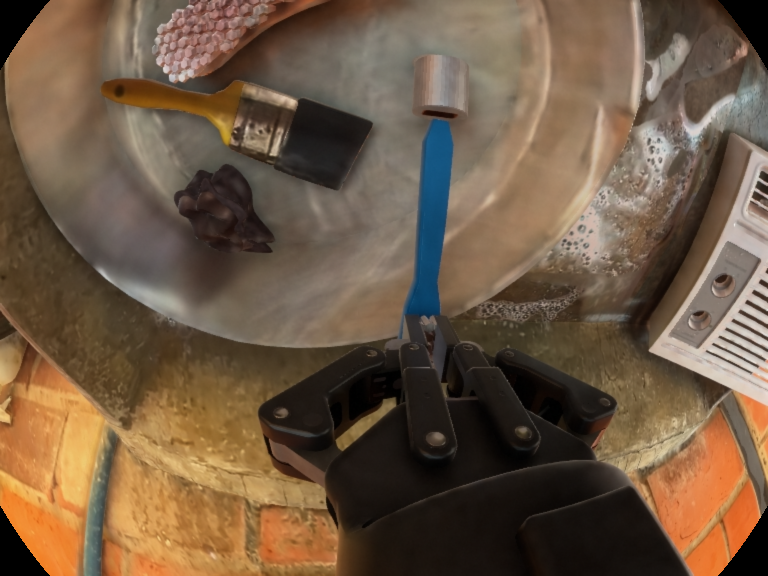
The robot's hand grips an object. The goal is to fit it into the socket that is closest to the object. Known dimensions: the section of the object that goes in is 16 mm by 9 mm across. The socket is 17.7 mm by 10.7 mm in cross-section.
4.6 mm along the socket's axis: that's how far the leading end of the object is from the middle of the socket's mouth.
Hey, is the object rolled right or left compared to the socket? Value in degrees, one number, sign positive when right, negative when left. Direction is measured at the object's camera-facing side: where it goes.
8

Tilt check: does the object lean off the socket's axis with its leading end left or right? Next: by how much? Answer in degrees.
0 degrees

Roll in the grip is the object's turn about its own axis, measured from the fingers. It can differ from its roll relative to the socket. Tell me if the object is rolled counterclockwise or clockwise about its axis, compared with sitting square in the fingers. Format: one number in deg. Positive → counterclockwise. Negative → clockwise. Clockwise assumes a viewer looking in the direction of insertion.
-8

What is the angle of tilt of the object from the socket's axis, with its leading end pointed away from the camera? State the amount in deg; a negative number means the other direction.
-1

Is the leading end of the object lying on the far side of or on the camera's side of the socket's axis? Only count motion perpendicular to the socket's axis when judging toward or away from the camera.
camera's side

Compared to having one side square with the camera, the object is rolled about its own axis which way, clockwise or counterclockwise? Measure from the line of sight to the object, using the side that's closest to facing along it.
clockwise
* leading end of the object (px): (439, 120)
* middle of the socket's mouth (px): (439, 114)
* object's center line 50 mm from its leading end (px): (432, 211)
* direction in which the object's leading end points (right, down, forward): [0.06, -0.95, -0.32]
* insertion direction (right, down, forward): [0.07, -0.95, -0.30]
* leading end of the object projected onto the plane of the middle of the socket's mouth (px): (439, 112)
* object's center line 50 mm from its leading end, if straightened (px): (432, 211)
